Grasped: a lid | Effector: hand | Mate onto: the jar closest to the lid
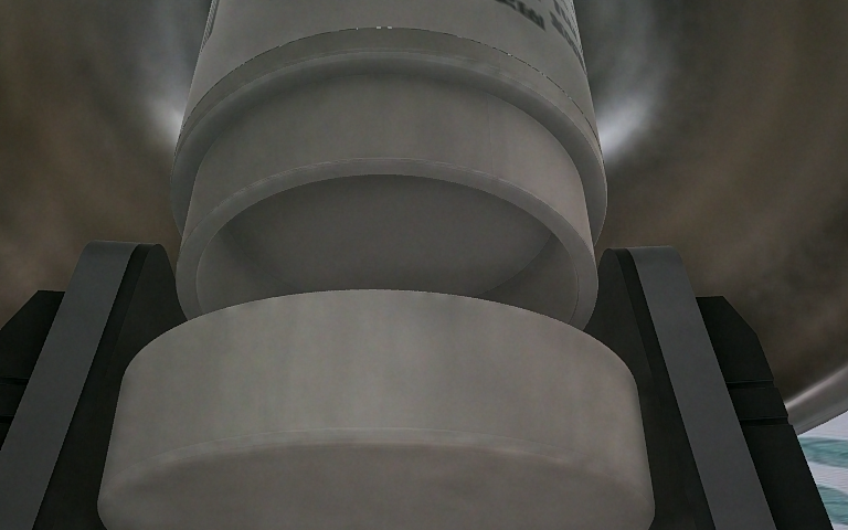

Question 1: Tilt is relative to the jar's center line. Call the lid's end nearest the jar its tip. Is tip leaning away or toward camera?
toward

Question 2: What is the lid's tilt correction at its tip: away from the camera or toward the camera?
The tip needs 6° away from the camera.

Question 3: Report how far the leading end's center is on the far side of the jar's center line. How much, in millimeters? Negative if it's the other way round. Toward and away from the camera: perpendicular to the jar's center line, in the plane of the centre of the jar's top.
6

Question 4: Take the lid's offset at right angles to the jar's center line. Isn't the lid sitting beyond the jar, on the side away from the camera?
Yes

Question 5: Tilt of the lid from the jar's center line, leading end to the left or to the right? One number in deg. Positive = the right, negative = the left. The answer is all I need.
0

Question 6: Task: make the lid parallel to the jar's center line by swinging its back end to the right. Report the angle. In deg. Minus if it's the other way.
0
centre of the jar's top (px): (388, 307)
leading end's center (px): (382, 414)
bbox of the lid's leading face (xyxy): [121, 287, 637, 491]
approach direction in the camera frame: [-0.01, -0.79, 0.61]
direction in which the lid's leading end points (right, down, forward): [-0.01, -0.85, 0.53]
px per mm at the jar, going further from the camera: 5.6
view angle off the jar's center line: 55 degrees
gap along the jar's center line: 9 mm
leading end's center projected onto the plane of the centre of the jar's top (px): (384, 338)
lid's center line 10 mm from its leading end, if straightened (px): (380, 509)
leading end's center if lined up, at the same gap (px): (386, 385)
